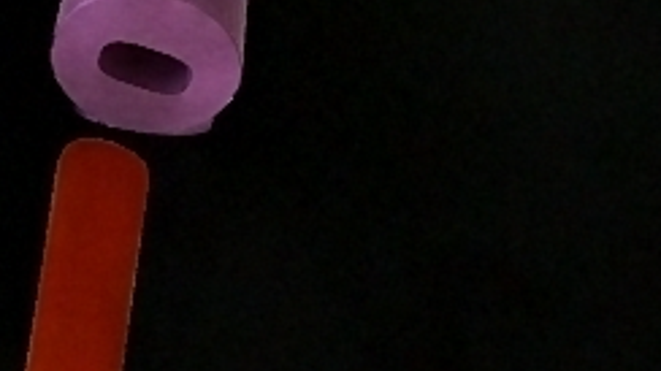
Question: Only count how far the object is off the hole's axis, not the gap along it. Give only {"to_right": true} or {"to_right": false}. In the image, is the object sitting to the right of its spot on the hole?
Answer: {"to_right": false}
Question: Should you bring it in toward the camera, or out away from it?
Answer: In toward the camera
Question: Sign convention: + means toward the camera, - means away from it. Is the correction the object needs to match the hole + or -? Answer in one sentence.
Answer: The correction is +.
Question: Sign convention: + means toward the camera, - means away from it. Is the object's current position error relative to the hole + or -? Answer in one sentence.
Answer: The error is -.
